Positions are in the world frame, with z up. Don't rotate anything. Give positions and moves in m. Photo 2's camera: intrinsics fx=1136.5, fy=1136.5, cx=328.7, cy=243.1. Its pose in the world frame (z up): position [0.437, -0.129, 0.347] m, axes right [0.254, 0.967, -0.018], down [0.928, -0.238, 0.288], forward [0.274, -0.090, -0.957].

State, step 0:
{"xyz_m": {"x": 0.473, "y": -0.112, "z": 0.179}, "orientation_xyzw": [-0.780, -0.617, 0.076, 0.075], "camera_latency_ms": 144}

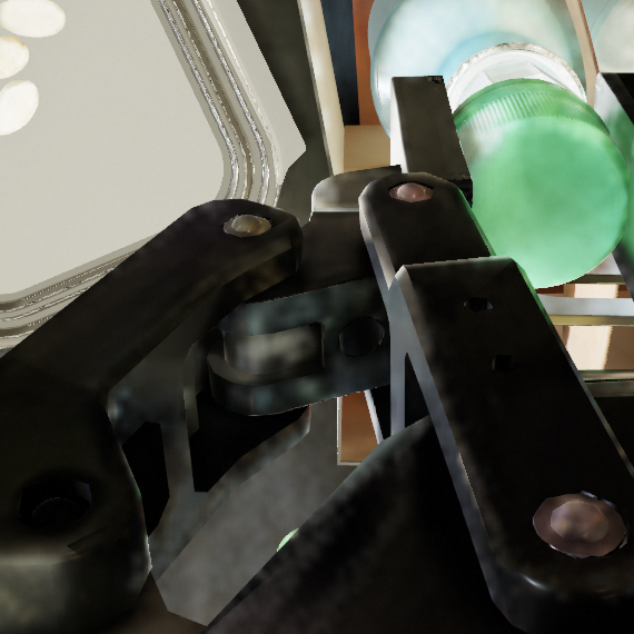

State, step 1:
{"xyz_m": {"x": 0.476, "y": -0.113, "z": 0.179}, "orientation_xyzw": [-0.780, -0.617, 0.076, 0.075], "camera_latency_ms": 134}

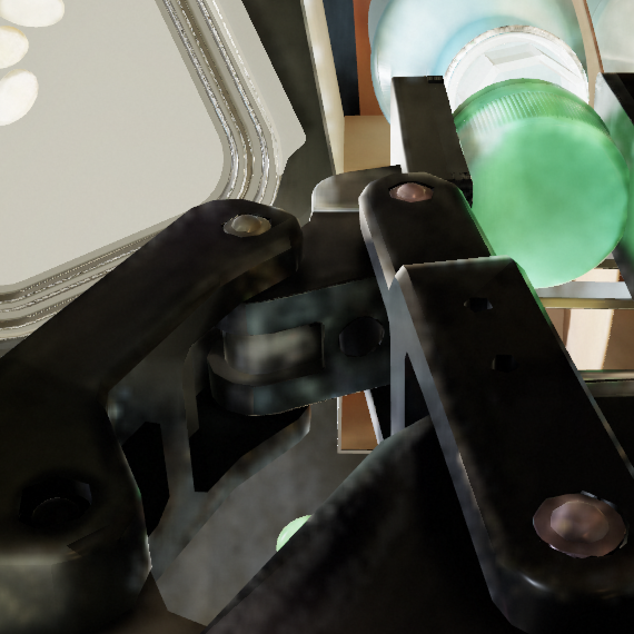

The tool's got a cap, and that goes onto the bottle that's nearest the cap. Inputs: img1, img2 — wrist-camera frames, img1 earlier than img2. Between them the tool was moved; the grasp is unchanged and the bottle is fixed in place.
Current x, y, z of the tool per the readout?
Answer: {"x": 0.476, "y": -0.113, "z": 0.179}

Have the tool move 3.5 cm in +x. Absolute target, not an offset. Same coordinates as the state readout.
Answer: {"x": 0.511, "y": -0.113, "z": 0.179}
